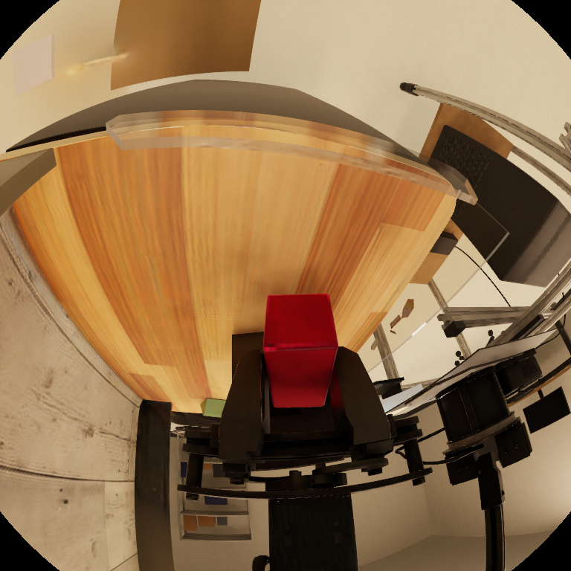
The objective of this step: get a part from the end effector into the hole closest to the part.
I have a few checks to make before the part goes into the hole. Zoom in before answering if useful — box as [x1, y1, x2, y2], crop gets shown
[220, 290, 400, 470]
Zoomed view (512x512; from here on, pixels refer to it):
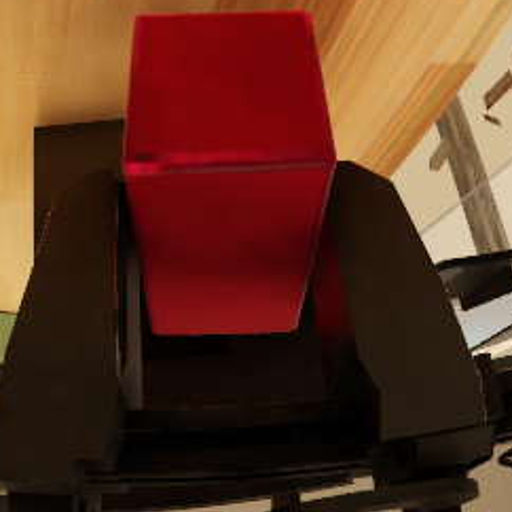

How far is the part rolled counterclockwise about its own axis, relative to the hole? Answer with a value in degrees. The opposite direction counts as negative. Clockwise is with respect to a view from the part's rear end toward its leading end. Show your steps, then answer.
Across its leading end, its midline runs from (153, 270) to (290, 267)
Matched to the hole, that would run from (153, 276) to (289, 261)
So it's rolled about 6° clockwise
=> -6

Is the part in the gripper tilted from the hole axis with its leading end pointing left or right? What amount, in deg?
left, 1°

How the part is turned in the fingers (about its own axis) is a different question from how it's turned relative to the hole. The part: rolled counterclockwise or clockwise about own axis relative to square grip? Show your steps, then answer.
Across its leading end, its midline runs from (153, 270) to (290, 267)
Square in the fingers, that would run from (153, 272) to (290, 265)
So it's rolled about 2° clockwise
=> clockwise

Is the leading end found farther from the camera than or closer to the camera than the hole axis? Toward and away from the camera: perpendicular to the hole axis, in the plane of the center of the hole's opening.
farther

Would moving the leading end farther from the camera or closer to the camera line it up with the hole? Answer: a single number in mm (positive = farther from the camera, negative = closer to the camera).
-1.2

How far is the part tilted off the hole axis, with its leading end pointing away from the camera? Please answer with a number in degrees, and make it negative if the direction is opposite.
-8

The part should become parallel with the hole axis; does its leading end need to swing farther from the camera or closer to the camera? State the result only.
farther

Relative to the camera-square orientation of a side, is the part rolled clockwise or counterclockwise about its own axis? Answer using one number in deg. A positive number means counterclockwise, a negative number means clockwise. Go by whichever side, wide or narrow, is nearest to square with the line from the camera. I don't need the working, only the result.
3
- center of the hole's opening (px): (154, 289)
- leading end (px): (222, 269)
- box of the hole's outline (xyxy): [82, 215, 233, 365]
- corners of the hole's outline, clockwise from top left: (82, 228), (214, 215), (233, 351), (90, 365)
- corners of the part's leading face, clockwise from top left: (155, 209), (284, 206), (296, 333), (151, 337)
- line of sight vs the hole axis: 18°
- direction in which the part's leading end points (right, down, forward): [0.03, 0.76, 0.65]
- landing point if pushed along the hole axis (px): (222, 277)
